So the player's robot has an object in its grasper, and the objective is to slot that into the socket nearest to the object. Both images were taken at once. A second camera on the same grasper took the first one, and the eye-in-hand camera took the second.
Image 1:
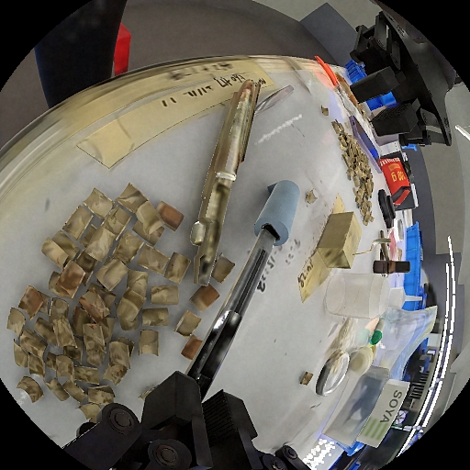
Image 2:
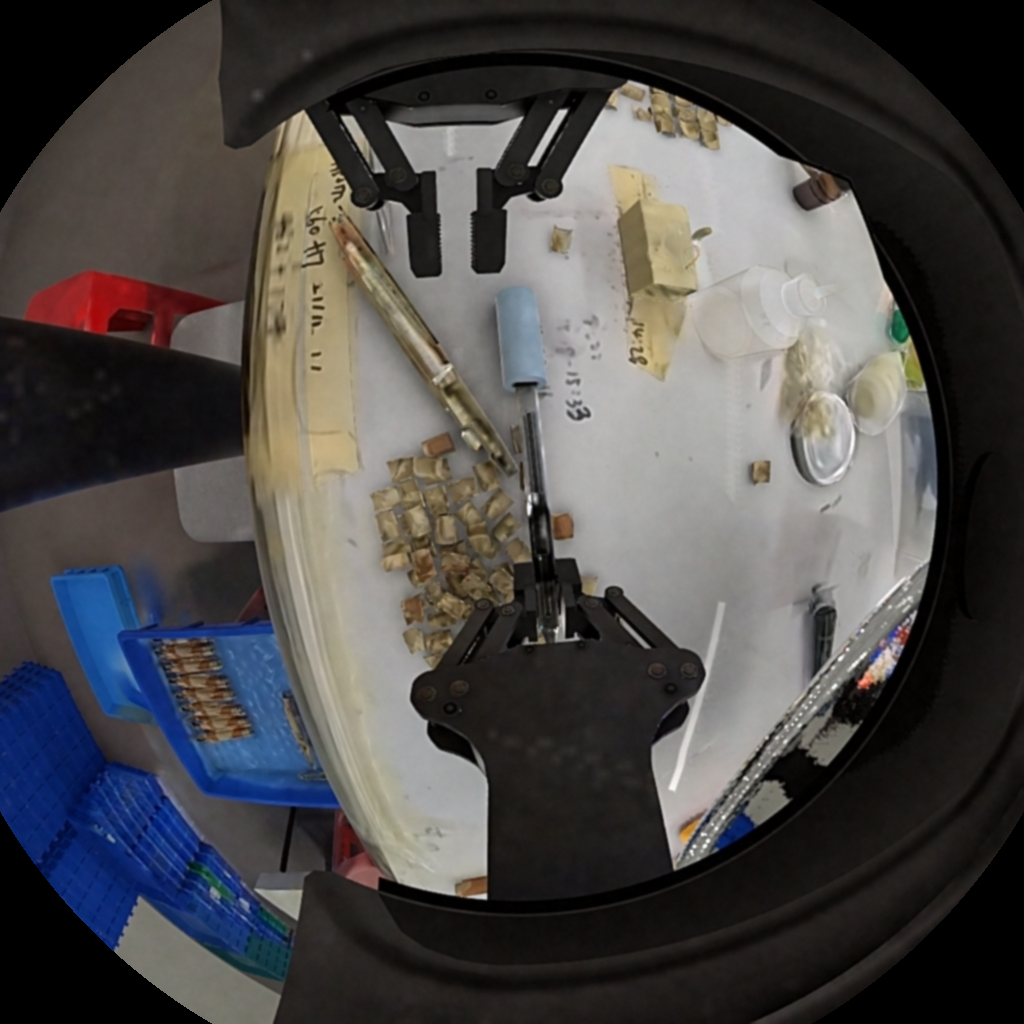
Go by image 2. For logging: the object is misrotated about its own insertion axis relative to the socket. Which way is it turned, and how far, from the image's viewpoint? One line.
counterclockwise 11.1 degrees

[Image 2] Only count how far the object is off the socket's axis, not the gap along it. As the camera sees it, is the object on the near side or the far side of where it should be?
the far side
